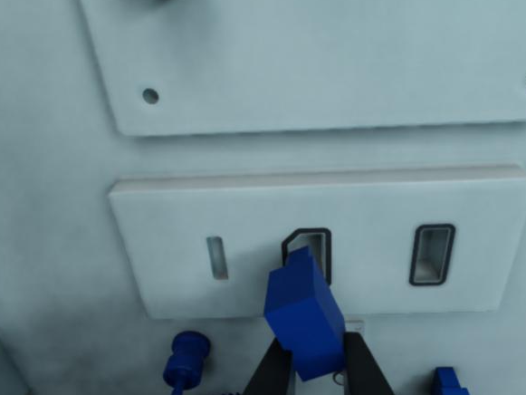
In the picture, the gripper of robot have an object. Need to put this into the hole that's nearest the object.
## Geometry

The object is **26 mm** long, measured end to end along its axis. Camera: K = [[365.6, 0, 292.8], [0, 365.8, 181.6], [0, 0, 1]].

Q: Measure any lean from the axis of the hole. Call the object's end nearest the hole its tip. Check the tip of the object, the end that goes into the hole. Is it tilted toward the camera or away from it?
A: Away from it
